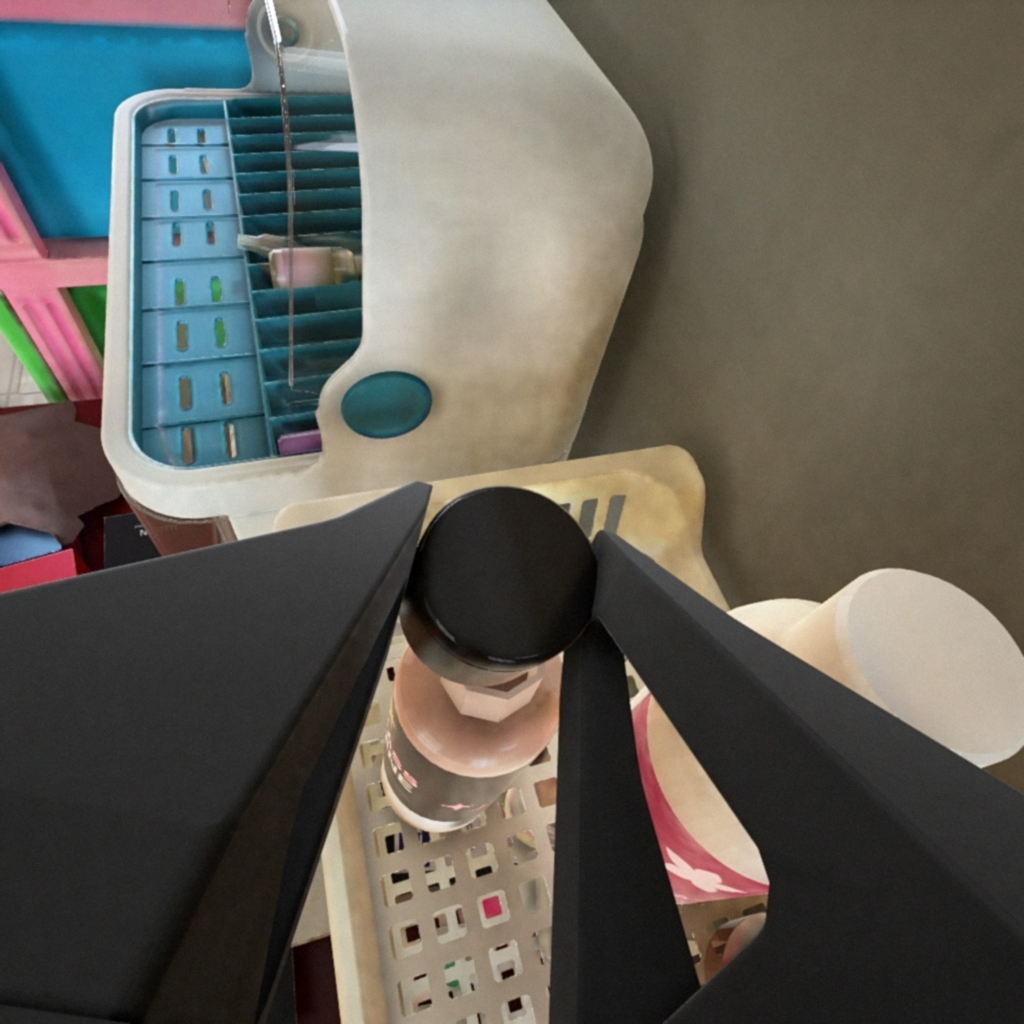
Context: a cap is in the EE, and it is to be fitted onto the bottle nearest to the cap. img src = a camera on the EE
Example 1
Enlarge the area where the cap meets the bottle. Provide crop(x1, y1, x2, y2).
crop(280, 460, 580, 760)
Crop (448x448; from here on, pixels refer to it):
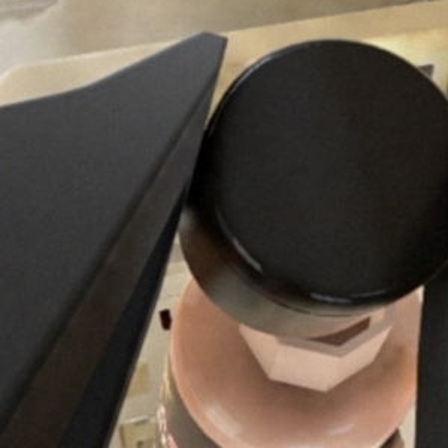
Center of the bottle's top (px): (325, 279)
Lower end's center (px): (297, 215)
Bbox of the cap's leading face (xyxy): [177, 104, 412, 337]
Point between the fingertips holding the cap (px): (335, 121)
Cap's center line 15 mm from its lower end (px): (325, 176)
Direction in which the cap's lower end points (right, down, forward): [-0.23, 0.38, 0.90]
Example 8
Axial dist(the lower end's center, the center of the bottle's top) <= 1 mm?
No
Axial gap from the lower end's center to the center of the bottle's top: 26.6 mm
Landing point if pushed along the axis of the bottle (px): (277, 301)
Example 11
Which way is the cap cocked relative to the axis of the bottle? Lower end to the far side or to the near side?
Far side
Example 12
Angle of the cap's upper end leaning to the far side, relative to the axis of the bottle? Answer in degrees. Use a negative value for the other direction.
-9
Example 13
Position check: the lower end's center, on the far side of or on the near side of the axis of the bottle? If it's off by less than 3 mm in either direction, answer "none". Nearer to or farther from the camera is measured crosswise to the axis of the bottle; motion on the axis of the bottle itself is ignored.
Near side
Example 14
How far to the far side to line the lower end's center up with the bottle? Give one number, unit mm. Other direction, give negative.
4.9
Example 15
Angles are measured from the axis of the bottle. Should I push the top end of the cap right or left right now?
Left
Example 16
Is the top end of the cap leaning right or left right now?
Right
